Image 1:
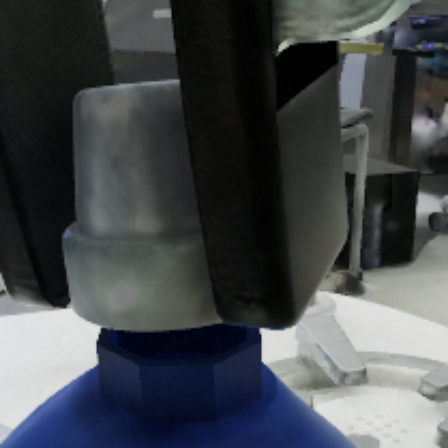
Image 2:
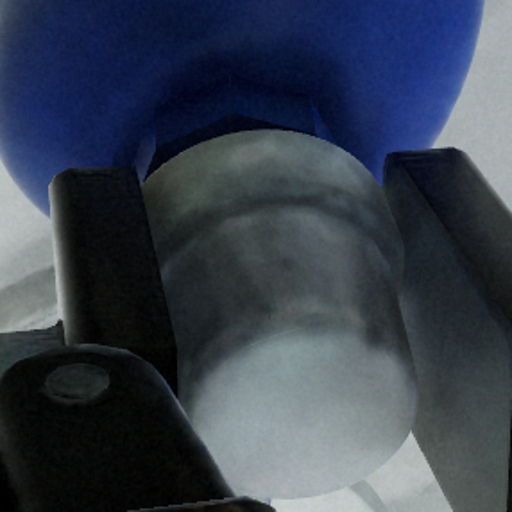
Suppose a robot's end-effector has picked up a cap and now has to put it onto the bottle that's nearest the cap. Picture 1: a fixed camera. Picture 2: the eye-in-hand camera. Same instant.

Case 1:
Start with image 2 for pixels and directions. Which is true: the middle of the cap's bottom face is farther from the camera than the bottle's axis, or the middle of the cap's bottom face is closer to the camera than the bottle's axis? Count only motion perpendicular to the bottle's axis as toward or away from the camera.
farther
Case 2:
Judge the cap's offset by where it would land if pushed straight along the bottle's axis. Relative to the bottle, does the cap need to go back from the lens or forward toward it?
Forward toward the lens, 1.5 mm.
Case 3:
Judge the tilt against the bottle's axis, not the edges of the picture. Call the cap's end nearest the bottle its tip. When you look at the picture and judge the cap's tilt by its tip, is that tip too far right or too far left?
The tip is too far left.
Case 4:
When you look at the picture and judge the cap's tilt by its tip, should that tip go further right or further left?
The tip should go further right.
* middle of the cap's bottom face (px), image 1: (179,294)
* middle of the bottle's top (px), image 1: (179,327)
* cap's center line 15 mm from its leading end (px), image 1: (165,162)
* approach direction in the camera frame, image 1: [-0.08, 0.95, 0.31]
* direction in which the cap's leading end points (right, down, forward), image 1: [0.02, 0.96, 0.29]
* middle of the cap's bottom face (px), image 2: (251,242)
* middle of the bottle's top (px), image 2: (240,207)
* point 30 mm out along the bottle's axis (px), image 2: (264,429)
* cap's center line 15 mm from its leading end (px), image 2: (282,347)
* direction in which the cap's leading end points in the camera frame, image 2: [-0.05, -0.53, 0.85]
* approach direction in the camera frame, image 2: [0.06, -0.54, 0.84]
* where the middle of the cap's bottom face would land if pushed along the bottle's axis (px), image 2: (249,220)
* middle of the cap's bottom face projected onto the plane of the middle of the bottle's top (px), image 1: (179,321)
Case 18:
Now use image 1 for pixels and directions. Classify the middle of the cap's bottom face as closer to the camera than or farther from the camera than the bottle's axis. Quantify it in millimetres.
1.7 mm farther
